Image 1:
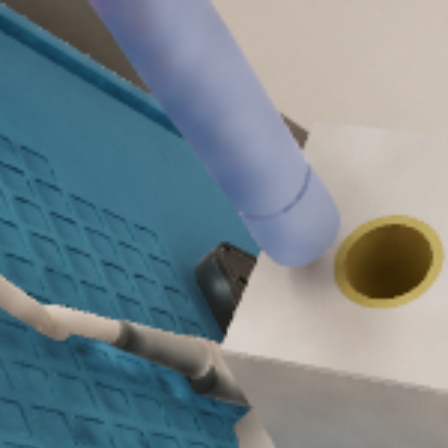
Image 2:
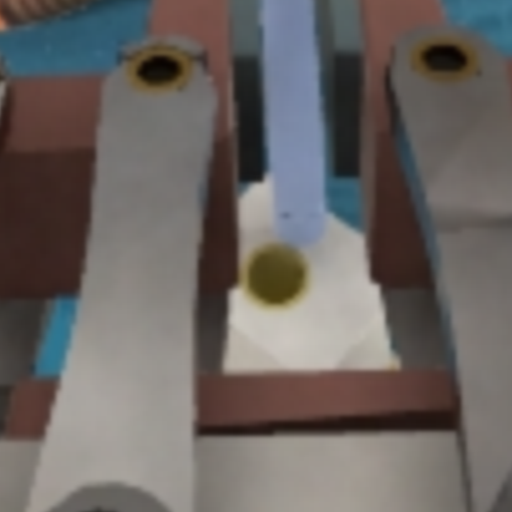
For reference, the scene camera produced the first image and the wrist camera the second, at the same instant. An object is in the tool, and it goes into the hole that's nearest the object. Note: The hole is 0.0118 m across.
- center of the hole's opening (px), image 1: (388, 261)
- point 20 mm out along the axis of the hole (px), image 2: (268, 235)
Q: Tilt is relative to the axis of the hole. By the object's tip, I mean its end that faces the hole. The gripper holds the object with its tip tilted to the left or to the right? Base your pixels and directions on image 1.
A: The tip is tilted to the right.
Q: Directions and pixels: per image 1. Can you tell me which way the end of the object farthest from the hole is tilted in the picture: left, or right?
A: Left
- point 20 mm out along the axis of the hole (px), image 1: (354, 149)
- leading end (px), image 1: (305, 235)
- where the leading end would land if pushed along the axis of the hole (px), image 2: (301, 237)
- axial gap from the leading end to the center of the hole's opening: 4.4 mm
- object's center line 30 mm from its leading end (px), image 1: (191, 63)
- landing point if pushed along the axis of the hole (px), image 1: (313, 257)
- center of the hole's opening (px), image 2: (275, 276)
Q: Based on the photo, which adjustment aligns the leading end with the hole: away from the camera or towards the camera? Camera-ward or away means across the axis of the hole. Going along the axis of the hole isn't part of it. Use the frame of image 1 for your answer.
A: towards
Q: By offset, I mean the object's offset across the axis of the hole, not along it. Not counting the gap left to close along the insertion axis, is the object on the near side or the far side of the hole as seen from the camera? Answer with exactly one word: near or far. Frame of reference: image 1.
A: far
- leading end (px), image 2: (300, 228)
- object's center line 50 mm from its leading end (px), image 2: (290, 68)
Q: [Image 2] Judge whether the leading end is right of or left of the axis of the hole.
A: right
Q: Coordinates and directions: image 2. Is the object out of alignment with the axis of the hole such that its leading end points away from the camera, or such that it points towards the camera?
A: towards
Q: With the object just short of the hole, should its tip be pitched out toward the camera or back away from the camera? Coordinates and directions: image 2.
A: Back away from the camera
